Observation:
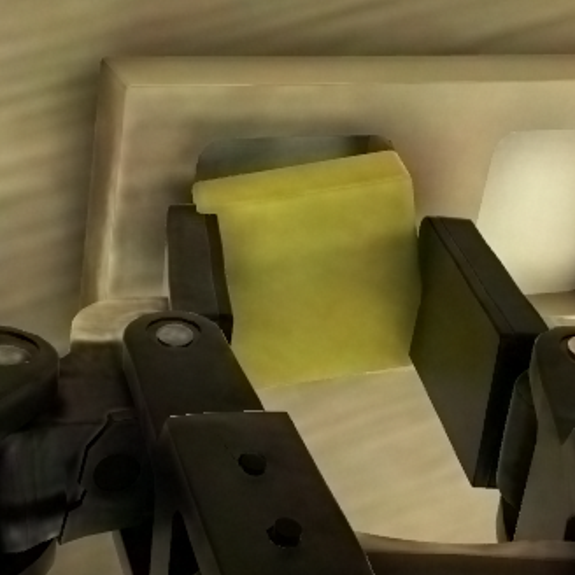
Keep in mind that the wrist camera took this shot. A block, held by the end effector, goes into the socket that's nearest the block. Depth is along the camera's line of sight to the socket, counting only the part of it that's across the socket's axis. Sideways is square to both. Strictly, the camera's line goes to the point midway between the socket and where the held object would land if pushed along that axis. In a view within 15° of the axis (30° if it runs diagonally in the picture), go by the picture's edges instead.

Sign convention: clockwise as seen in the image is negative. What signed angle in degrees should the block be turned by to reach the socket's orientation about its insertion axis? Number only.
-16
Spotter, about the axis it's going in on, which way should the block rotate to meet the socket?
Clockwise
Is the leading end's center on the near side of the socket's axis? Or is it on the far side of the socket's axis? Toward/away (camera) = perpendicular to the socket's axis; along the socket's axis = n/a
near side
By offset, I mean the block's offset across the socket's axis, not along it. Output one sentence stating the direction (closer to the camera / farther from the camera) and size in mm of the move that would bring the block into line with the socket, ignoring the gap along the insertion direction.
Move it 1 mm farther from the camera.
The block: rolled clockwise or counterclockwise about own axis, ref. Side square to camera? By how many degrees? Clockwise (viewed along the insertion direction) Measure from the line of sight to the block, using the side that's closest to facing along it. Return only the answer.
9 degrees clockwise
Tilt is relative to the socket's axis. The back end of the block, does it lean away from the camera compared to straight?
No
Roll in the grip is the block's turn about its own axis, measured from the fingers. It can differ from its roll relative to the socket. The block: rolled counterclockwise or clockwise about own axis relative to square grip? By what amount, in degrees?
13 degrees counterclockwise
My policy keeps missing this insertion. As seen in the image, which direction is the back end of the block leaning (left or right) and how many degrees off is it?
Left, 11 degrees
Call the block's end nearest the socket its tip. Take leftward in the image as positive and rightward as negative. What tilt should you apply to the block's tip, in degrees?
11°
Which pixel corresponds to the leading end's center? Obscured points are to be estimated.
(304, 256)
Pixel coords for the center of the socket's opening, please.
(285, 242)
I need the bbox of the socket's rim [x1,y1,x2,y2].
[172, 134, 400, 348]
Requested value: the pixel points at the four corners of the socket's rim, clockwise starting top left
(199, 138), (400, 134), (360, 334), (172, 348)
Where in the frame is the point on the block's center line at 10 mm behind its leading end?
(315, 287)
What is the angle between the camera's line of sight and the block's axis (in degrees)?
28
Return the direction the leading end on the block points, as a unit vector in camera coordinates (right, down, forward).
[0.00, -0.38, 0.92]
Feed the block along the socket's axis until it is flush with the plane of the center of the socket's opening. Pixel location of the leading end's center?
(284, 234)
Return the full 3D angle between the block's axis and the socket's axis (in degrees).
16
